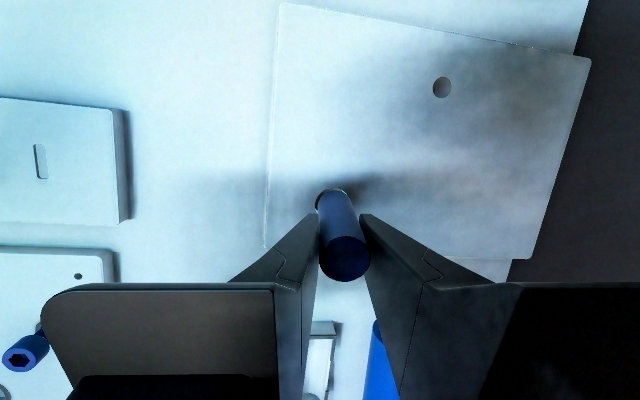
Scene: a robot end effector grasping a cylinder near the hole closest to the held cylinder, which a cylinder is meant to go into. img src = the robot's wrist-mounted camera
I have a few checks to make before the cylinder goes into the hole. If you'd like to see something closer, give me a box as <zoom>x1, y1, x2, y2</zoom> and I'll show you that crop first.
<zoom>300, 170, 410, 280</zoom>
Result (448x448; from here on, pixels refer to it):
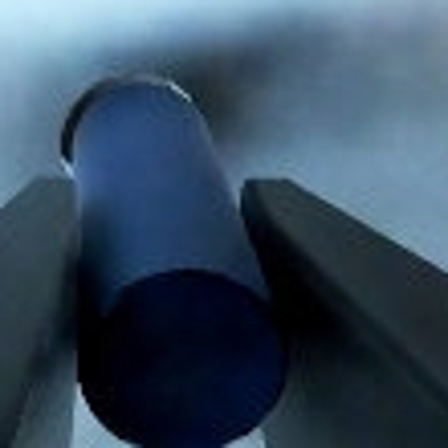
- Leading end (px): (141, 148)
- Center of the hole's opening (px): (133, 144)
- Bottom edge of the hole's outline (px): (132, 212)
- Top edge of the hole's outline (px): (134, 73)
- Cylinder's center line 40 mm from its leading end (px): (172, 311)
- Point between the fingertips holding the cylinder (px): (140, 230)
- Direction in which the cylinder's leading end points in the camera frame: [-0.02, -0.31, 0.95]
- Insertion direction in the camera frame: [-0.15, -0.25, 0.96]
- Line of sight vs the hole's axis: 20°
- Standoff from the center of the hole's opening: 3.1 mm
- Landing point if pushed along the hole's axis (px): (135, 140)
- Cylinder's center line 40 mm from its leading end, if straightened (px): (240, 283)

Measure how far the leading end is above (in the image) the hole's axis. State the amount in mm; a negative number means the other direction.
0.4

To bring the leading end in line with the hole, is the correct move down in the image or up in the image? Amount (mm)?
Down, 0.4 mm

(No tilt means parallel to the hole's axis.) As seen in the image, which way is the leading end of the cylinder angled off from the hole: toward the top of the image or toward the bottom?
top

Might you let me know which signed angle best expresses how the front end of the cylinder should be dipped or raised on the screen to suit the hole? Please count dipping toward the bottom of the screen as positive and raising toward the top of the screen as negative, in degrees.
+3°

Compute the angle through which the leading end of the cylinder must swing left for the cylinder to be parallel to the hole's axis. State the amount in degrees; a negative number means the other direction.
8

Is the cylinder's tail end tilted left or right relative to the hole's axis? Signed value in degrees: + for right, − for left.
-8
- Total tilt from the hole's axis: 9°
